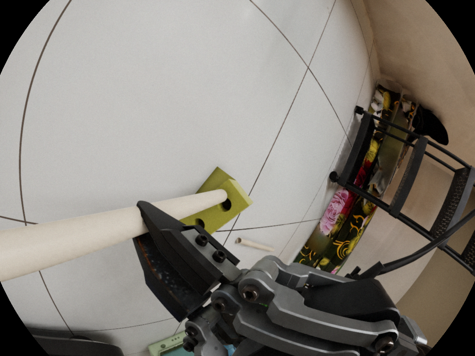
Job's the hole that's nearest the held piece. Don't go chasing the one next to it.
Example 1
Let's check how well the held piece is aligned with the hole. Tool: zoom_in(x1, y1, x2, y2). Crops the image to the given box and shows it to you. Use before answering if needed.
zoom_in(170, 150, 270, 250)
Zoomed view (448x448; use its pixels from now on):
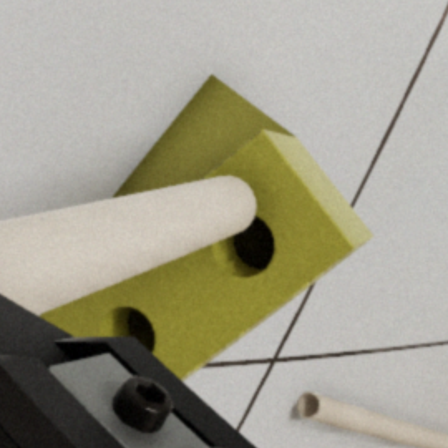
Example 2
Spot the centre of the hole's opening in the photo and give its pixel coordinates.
(242, 245)
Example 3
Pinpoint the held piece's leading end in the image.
(228, 205)
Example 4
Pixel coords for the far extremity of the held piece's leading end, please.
(201, 209)
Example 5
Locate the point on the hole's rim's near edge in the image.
(274, 239)
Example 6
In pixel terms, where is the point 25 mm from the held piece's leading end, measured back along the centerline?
(190, 216)
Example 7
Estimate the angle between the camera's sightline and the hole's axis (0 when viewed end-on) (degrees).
16.9
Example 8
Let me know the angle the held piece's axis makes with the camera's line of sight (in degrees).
21.6
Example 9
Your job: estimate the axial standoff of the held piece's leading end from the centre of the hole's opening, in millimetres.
4
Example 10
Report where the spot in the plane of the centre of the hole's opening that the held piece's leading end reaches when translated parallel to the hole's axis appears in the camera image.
(233, 204)
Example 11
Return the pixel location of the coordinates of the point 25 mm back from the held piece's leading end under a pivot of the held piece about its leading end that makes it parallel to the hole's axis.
(196, 207)
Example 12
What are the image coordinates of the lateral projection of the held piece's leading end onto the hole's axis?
(238, 246)
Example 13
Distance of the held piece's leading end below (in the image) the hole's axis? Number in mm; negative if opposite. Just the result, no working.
-11
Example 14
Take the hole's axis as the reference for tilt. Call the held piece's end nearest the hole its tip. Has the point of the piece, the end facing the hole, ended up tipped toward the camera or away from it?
Toward the camera
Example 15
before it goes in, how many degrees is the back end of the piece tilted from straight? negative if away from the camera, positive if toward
-4.1°
